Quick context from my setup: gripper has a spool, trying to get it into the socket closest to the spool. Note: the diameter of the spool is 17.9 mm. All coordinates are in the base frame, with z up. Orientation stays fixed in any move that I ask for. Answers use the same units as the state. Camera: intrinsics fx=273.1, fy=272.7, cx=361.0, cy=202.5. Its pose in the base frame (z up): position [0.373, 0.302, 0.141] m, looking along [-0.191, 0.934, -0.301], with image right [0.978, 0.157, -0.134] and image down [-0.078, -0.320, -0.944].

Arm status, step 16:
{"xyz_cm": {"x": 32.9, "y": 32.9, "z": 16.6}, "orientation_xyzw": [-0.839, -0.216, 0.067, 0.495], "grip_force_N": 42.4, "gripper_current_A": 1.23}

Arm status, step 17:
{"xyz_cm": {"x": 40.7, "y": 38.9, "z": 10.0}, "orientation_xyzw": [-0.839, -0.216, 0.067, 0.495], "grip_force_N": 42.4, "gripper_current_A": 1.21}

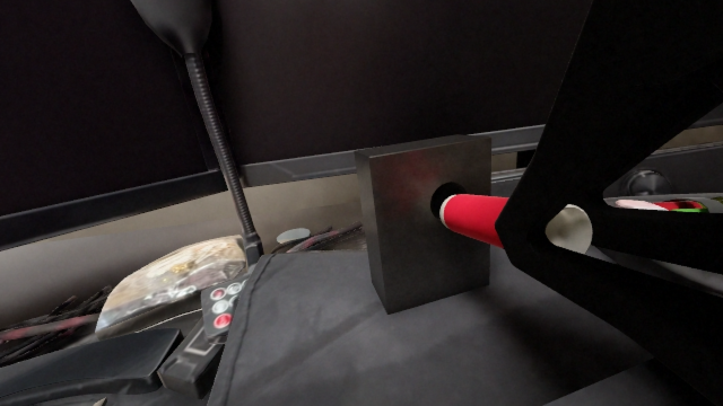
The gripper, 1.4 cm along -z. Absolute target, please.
{"x": 40.7, "y": 38.9, "z": 8.6}
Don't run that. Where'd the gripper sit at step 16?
{"x": 32.9, "y": 32.9, "z": 16.6}
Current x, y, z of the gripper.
{"x": 40.7, "y": 38.9, "z": 10.0}
